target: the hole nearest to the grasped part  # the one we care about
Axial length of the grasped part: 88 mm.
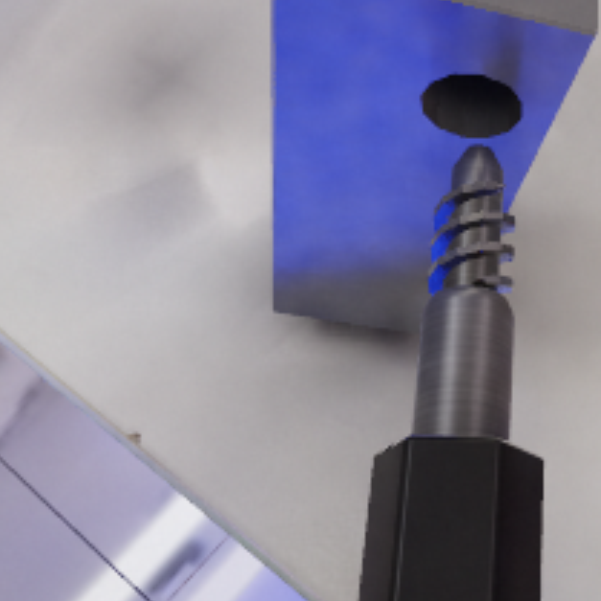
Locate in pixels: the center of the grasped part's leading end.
(479, 150)
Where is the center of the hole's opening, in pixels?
(471, 107)
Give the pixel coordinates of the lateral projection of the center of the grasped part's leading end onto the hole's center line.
(470, 124)
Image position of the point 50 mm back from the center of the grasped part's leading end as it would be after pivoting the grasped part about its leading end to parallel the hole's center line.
(448, 472)
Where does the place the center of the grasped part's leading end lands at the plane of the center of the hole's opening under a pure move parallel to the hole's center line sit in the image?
(481, 134)
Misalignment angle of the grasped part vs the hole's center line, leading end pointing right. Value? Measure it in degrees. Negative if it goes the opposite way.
-1
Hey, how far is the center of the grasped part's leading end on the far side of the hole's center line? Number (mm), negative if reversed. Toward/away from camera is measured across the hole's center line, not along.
+6
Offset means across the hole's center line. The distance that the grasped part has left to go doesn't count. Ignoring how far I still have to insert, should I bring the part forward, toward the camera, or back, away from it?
I should bring it forward.
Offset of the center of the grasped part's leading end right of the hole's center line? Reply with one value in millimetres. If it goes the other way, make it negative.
+2
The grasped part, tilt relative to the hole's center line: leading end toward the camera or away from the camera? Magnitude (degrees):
Toward, 1 degree
